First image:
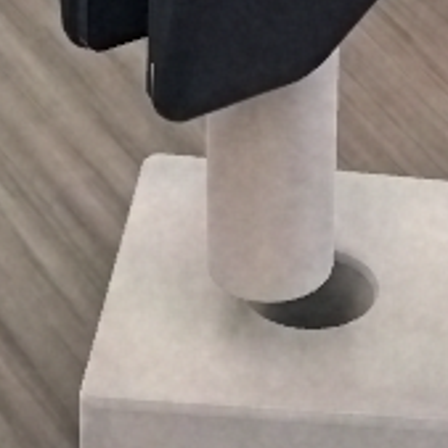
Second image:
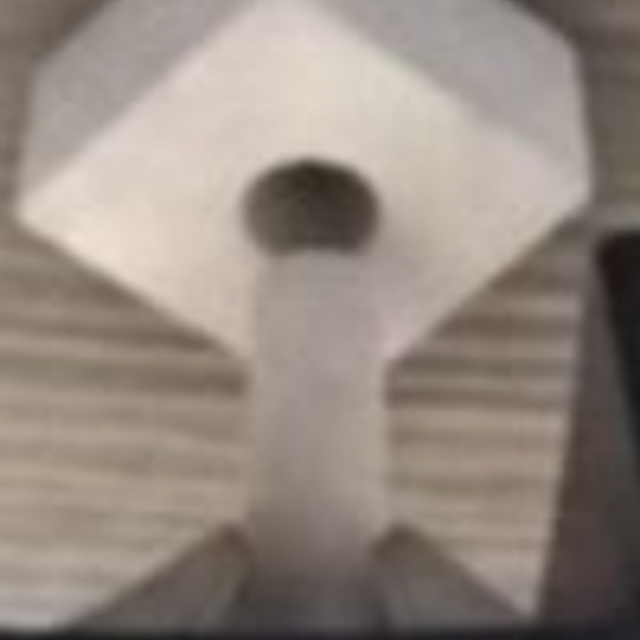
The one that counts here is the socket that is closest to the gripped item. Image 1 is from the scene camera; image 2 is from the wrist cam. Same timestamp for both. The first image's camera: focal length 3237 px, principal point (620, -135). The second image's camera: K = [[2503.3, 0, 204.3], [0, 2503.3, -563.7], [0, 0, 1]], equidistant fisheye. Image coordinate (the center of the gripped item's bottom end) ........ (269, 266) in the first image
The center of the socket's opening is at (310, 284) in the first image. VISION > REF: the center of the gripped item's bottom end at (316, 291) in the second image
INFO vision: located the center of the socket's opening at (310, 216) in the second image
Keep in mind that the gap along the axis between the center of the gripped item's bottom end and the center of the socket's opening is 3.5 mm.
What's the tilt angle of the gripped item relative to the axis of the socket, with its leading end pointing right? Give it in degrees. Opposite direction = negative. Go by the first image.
+1
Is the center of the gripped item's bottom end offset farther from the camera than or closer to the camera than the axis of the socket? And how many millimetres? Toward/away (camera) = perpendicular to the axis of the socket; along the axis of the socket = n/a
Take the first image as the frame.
Closer, 2.7 mm
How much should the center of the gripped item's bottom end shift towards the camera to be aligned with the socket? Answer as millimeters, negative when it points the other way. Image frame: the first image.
-2.7
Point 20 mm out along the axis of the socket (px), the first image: (321, 53)
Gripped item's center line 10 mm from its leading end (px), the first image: (271, 152)
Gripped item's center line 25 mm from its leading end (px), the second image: (314, 573)
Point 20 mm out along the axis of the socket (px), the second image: (307, 425)
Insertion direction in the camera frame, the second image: [0.04, -0.42, 0.91]
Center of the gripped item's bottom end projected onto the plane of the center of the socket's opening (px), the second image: (317, 257)
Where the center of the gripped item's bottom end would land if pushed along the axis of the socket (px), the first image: (268, 305)
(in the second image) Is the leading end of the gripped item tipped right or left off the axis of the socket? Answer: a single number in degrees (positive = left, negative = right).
0
